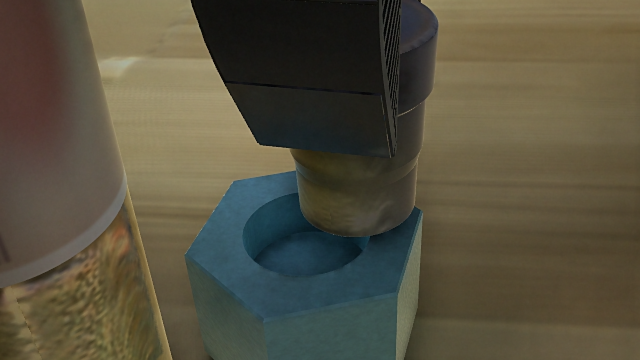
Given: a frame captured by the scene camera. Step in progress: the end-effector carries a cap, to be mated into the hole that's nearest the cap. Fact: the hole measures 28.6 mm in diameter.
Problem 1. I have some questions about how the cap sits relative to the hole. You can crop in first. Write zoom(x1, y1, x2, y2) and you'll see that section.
zoom(230, 10, 580, 360)
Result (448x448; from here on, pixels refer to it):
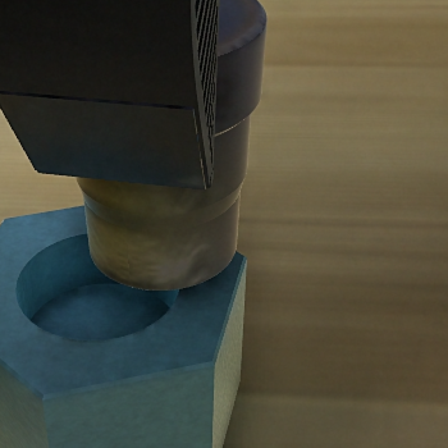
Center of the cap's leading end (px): [162, 244]
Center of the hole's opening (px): [97, 282]
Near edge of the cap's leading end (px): [167, 292]
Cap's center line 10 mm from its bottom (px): [161, 198]
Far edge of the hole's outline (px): [98, 232]
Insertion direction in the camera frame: [0.04, 0.80, 0.60]
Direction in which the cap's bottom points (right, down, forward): [0.06, 0.81, 0.58]

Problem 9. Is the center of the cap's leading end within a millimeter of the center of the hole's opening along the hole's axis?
Yes
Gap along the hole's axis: 1 mm
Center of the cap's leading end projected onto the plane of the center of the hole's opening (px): [162, 247]

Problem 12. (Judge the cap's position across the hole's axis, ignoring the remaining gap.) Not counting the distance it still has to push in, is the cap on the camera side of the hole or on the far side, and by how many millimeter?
On the far side, 9 mm.

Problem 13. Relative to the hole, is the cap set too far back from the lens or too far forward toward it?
Too far back from the lens, 9 mm.

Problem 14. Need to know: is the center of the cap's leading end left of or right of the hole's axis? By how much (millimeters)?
Right, 12 mm

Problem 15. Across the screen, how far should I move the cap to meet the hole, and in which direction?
12 mm to the left
